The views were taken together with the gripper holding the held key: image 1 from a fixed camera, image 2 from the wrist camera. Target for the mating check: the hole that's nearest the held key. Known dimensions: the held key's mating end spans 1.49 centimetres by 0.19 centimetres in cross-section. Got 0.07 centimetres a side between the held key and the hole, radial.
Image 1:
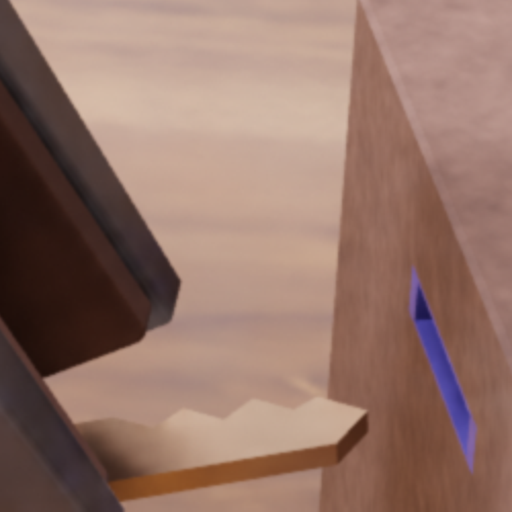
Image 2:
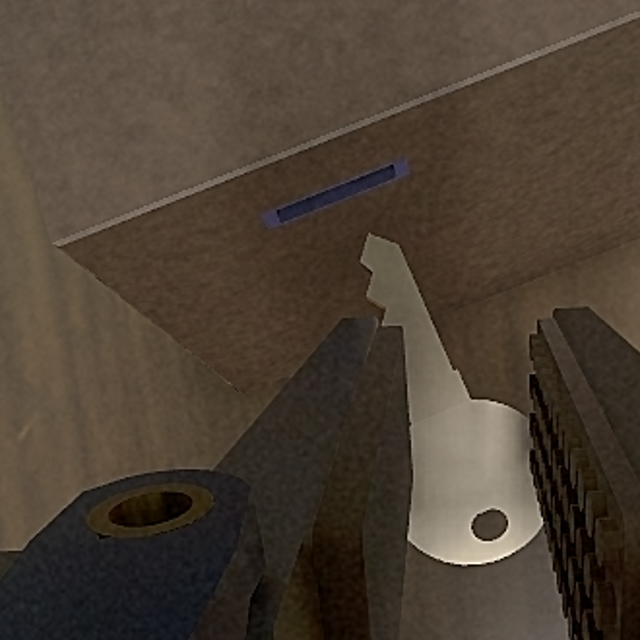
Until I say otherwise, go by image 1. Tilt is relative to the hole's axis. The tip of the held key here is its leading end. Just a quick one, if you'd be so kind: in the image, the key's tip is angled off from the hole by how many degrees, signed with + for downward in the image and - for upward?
-5°
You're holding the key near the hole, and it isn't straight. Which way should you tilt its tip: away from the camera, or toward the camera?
away
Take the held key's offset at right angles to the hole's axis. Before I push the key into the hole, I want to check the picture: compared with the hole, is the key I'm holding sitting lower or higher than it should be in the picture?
lower
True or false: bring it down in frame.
False
